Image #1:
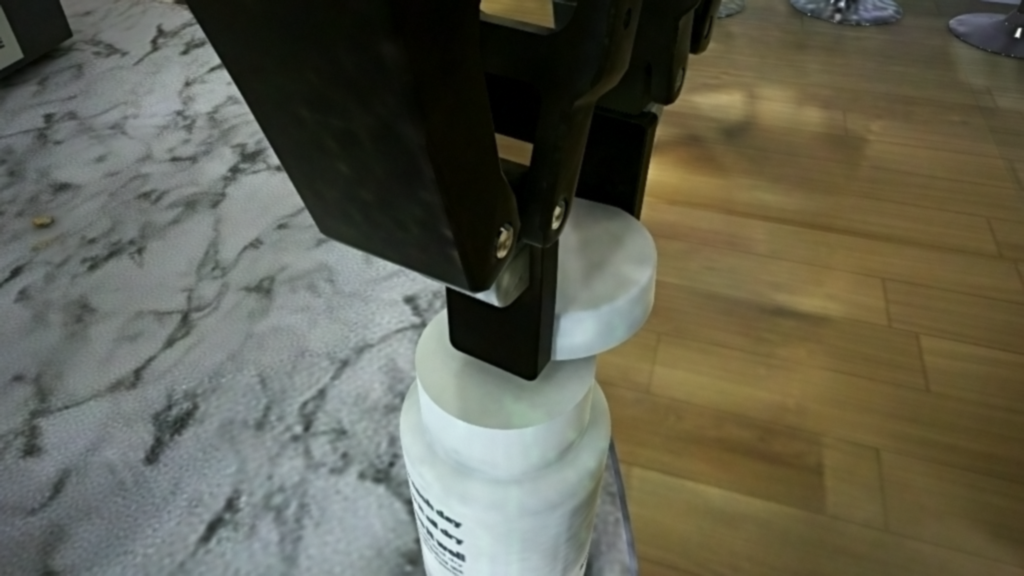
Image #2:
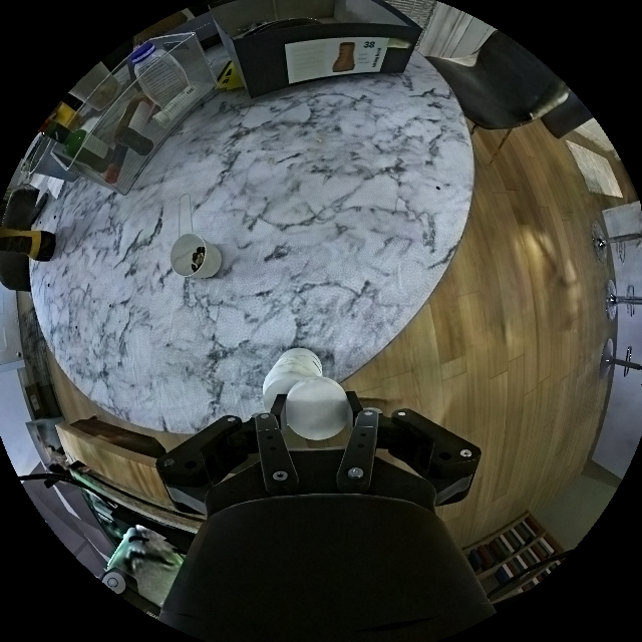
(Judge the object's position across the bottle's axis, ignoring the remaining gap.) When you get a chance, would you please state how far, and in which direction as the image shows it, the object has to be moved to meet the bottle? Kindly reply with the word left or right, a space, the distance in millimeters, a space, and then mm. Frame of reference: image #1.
left 11 mm

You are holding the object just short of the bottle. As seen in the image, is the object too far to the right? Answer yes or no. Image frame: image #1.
Yes

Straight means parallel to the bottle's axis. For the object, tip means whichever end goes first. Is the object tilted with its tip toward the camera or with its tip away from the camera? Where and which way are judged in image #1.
It's tilted 2° with its tip toward the camera.

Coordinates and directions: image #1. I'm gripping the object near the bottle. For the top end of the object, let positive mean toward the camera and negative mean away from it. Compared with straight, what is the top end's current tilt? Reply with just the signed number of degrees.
-2

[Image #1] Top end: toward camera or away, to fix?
toward

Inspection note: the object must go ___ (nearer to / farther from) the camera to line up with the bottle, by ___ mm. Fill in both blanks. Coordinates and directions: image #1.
Nearer to, 18 mm

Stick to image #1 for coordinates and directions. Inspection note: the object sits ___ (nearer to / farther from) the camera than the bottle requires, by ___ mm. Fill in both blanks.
Farther from, 18 mm

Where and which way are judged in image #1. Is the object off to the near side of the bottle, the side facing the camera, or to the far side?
far

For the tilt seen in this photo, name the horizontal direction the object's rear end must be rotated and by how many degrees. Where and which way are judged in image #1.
Right, 4°

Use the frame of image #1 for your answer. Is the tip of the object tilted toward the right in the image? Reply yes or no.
yes

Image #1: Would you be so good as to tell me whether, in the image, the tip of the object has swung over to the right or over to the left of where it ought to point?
It has swung 4° over to the right.
